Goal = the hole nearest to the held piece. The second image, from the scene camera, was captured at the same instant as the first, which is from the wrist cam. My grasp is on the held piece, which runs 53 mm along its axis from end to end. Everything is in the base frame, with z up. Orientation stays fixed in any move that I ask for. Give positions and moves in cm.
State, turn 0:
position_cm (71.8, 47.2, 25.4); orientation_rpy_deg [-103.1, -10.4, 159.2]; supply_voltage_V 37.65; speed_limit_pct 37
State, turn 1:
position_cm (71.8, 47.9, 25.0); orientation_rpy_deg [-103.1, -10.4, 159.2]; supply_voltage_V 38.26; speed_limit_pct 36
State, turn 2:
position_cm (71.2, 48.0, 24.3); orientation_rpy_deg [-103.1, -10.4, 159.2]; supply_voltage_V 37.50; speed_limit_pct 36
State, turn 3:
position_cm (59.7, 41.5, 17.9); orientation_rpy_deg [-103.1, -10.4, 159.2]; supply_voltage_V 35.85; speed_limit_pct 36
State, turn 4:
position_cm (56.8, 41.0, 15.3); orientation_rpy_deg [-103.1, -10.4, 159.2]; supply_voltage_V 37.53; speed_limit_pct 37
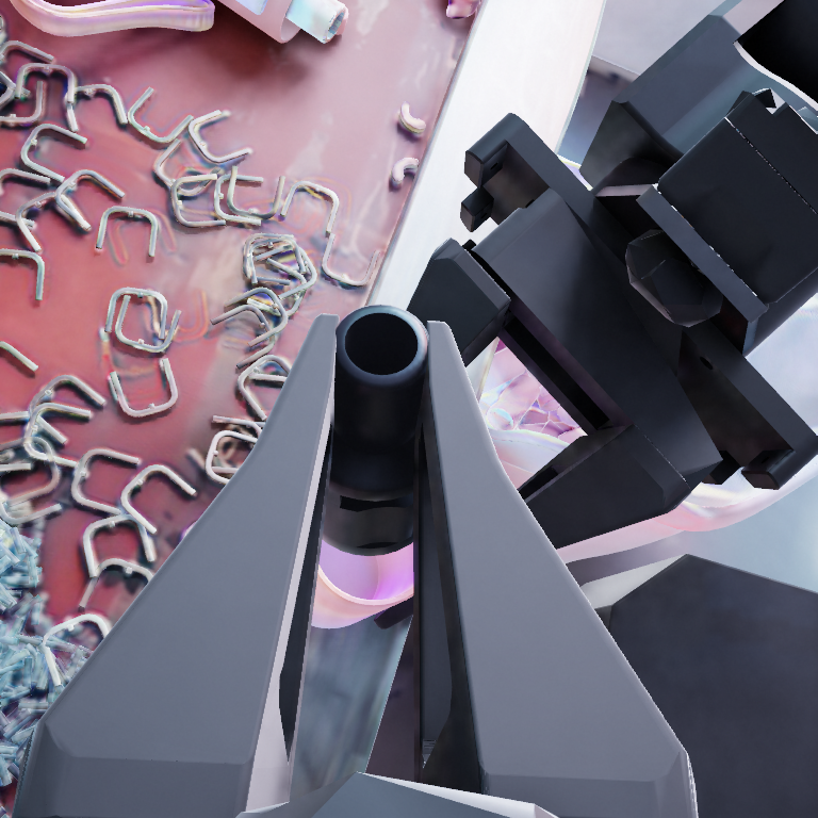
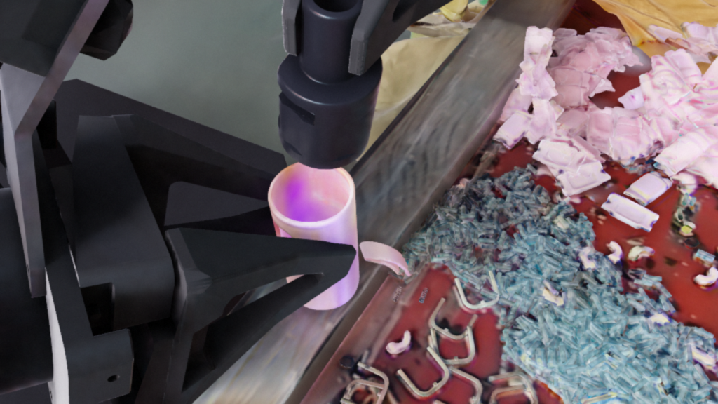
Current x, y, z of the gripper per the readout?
(56.8, 41.0, 15.3)
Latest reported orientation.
[-103.1, -10.4, 159.2]
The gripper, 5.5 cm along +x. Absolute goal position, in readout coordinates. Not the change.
(62.3, 41.0, 15.3)
